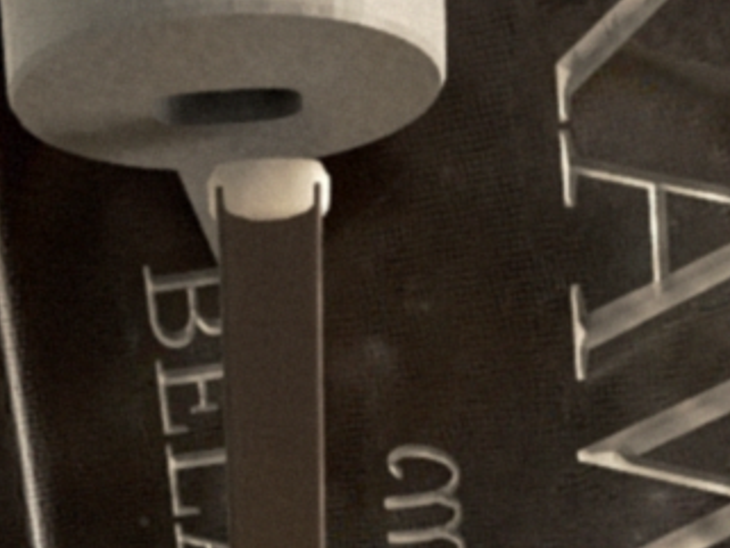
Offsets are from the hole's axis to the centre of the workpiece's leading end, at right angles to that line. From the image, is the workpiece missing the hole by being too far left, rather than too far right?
No

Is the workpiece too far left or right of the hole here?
right

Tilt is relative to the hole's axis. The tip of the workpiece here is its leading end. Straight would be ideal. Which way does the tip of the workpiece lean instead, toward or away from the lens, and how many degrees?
Toward the lens, 6°

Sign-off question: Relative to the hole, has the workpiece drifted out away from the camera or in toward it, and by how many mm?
Out away from the camera, 1.6 mm
